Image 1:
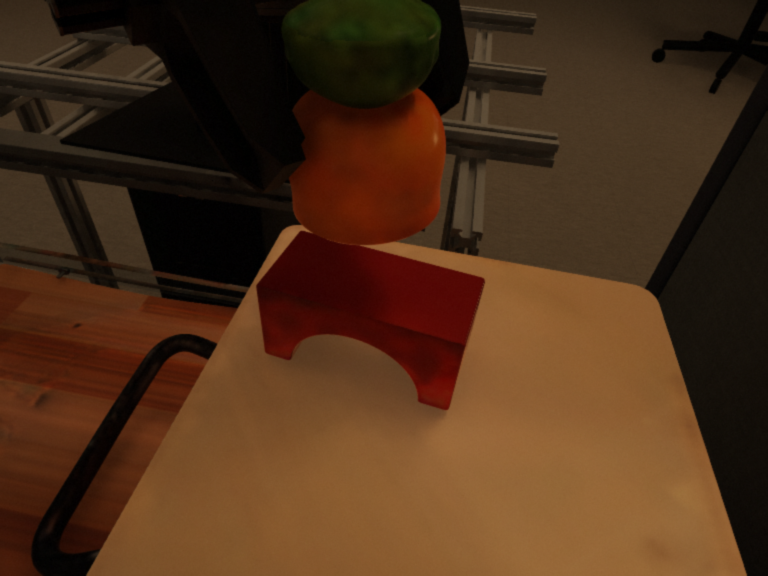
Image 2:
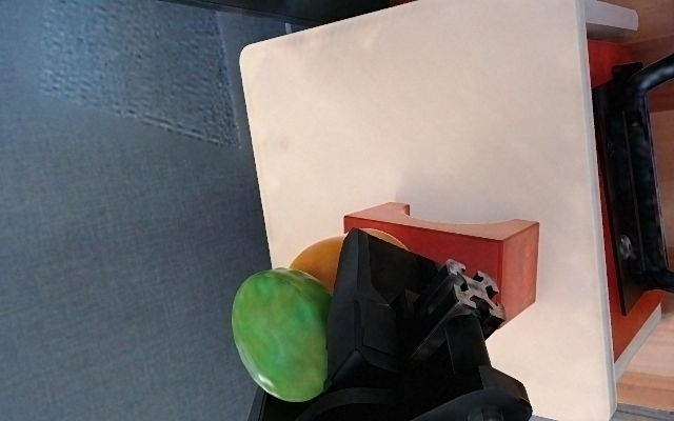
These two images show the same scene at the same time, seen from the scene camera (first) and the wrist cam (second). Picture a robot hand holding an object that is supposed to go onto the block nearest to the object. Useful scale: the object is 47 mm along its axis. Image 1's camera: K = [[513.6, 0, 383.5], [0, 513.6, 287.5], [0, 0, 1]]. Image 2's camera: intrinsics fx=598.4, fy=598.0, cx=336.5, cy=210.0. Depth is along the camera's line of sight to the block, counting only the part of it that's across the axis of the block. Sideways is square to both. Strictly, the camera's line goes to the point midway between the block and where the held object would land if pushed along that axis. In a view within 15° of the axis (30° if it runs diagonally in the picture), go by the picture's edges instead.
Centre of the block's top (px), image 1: (373, 280)
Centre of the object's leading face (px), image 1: (366, 202)
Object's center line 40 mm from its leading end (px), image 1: (361, 31)
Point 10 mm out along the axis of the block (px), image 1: (375, 253)
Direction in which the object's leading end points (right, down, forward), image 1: [0.00, 0.74, 0.68]
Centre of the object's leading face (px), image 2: (373, 289)
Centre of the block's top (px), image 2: (414, 268)
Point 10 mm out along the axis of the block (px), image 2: (397, 276)
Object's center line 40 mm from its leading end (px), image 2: (284, 334)
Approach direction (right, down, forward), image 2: [0.63, -0.18, 0.75]
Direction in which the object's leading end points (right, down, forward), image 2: [0.58, -0.17, 0.79]
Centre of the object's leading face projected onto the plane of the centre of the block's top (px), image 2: (420, 266)
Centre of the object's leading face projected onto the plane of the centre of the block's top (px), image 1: (363, 281)

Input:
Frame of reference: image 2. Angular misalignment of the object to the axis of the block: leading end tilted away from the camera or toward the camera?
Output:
Away

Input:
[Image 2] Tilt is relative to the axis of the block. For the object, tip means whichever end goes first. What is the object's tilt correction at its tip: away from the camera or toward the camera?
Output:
The tip needs 4° toward the camera.

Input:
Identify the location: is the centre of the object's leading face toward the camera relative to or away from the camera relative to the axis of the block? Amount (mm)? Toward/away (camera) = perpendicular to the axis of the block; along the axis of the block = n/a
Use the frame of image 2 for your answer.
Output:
Toward, 2.9 mm

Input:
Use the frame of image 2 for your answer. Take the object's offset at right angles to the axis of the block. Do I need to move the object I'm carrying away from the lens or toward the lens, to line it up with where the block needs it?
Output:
I need to move it away from the lens.
